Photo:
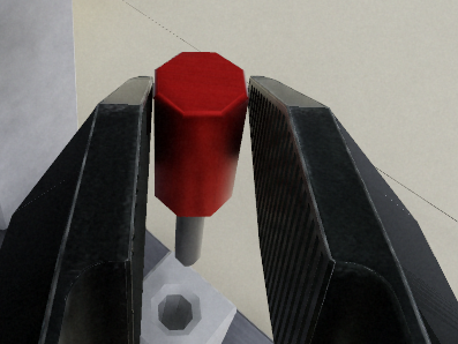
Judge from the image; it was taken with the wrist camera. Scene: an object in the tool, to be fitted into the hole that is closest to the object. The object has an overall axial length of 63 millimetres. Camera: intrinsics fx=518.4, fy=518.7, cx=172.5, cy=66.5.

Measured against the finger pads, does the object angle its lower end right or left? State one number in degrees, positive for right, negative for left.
1
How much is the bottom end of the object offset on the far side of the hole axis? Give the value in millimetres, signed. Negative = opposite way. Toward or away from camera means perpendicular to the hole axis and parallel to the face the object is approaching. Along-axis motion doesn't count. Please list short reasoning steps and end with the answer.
Lower end at (186, 262), hole at (175, 309)
Gap along the axis ≈ 17.9 mm
Pushed straight in, it lands at (178, 292)
Its miss has a component of 16.9 px away from the camera
Scale that way ≈ 3.81 px/mm
Offset = 16.9 / 3.81 = 4.4 mm
Answer: 4.4
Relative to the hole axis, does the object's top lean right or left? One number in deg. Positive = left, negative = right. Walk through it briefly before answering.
Lower end at (186, 262)
50 mm back along its center line: (196, 131)
If it were straight, that would be at (219, 134)
The difference has a component of 22.9 px left
At about 5.68 px/mm, that's 22.9 / 5.68 = 4.0 mm
Its top leans asin(4.0 / 50) = 5° that way, so its lower end points right
Answer: 5
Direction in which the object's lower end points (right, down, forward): [-0.02, 0.72, 0.69]
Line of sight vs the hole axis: 22 deg
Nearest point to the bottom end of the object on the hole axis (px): (183, 279)
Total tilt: 5 deg
